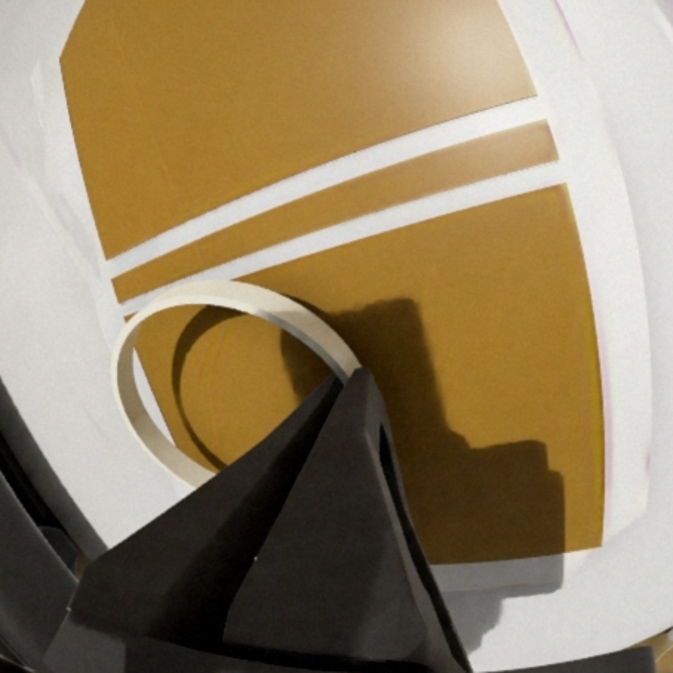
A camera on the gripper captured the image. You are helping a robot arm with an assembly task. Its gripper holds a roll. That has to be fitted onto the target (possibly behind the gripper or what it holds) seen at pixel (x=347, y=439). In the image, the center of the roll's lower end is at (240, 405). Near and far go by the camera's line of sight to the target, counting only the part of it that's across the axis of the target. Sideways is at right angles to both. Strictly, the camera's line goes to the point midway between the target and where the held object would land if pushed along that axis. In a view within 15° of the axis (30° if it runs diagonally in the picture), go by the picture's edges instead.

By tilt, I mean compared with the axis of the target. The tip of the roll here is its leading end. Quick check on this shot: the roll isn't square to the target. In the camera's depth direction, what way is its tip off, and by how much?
Toward the camera, 3°
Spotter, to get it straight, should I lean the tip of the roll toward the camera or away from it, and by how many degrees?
Away from the camera, 3°
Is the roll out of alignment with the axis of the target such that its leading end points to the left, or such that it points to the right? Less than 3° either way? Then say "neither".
left
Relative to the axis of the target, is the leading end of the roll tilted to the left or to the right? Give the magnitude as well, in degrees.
left, 13°
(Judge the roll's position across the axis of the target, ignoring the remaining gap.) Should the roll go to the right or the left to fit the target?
It should go to the right.
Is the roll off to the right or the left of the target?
It's off to the left.
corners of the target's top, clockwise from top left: (119, 316), (567, 180), (604, 549), (228, 554)
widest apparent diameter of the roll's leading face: 265 px
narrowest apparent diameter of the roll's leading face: 192 px
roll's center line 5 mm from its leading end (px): (234, 415)
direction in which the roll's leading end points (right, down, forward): [0.24, -0.45, 0.86]
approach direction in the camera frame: [0.39, -0.29, 0.87]
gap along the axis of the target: 13.5 mm
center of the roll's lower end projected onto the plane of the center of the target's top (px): (262, 386)
